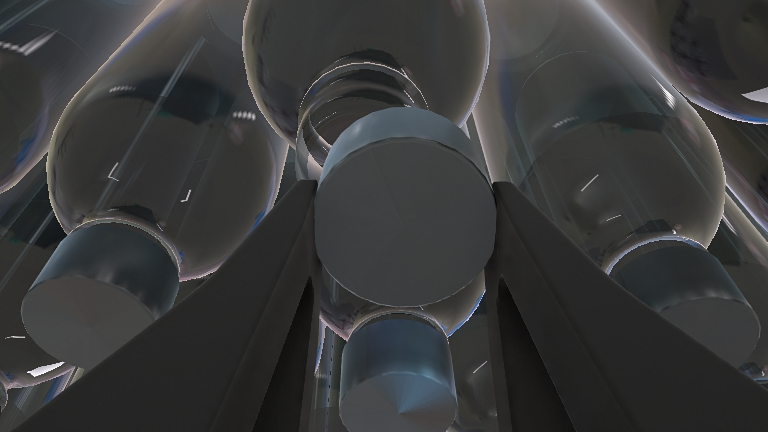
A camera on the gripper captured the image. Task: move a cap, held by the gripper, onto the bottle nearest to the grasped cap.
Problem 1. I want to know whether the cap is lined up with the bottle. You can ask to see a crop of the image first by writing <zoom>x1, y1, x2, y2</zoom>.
<zoom>200, 0, 620, 420</zoom>
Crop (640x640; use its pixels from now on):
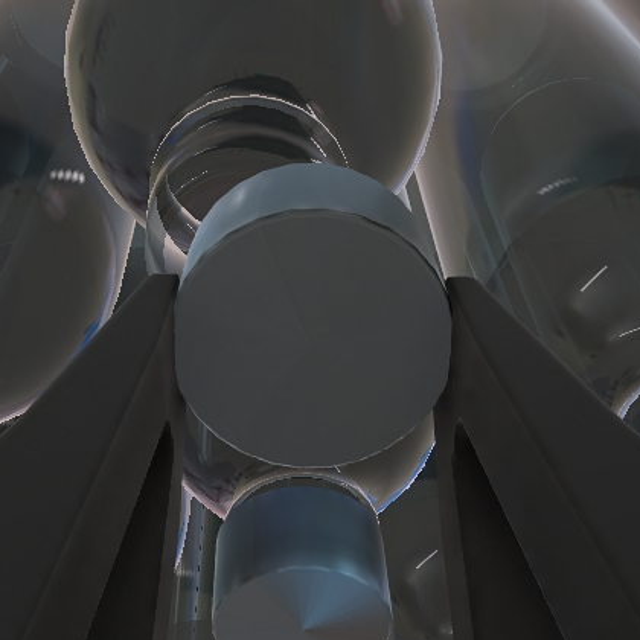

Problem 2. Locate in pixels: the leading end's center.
(309, 284)

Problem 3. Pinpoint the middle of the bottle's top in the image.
(248, 257)

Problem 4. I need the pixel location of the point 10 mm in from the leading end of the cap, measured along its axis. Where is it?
(310, 320)

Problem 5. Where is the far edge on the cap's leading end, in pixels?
(309, 394)

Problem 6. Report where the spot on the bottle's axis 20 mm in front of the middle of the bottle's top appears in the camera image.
(245, 360)

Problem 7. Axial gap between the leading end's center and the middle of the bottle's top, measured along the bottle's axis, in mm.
6.0 mm

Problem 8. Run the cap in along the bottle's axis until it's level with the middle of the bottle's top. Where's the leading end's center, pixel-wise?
(307, 256)

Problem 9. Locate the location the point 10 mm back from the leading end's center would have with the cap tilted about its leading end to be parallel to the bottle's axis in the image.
(312, 336)

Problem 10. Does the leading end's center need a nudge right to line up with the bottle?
No

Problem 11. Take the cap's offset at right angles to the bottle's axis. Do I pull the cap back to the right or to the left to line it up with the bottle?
left

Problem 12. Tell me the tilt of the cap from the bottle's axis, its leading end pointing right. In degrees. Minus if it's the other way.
1

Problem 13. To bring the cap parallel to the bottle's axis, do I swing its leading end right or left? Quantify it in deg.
1 degree left

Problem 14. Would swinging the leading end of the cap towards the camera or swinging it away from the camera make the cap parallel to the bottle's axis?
Towards
